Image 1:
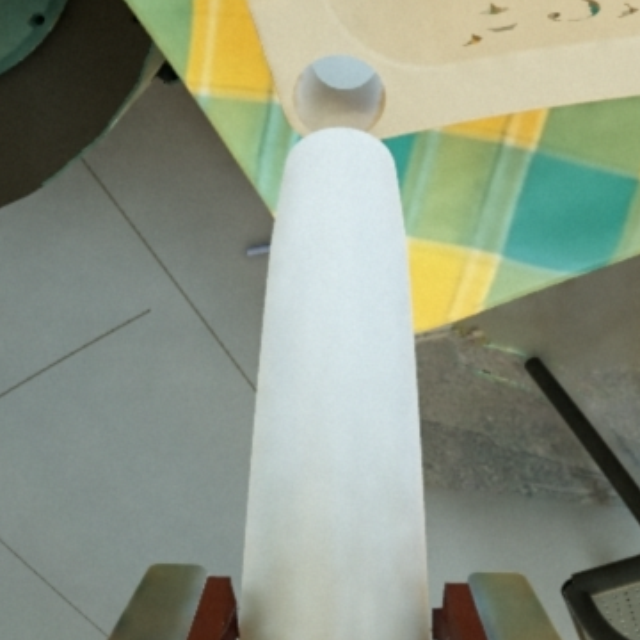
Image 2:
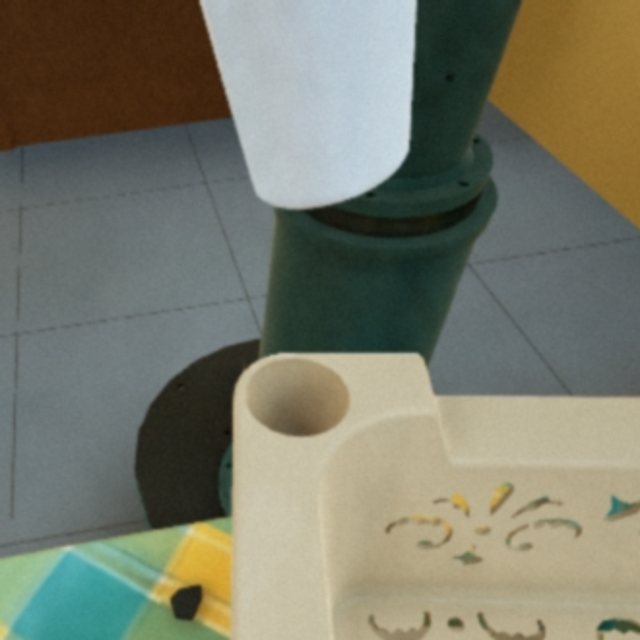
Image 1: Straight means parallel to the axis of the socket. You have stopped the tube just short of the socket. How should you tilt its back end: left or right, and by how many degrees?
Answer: Left, 3.7°

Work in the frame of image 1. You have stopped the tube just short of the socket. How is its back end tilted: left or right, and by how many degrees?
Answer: Right, 3.7°

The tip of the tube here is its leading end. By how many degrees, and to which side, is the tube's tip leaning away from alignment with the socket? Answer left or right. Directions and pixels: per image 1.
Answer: 3.7 degrees, left

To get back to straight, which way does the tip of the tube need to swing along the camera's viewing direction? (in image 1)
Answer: Away from the camera

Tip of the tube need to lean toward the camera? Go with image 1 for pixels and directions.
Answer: No

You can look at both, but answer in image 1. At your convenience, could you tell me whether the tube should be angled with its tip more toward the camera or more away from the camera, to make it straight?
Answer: Away

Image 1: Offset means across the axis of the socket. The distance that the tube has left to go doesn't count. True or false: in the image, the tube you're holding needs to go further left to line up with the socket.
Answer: True

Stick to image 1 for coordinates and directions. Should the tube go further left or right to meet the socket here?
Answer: left
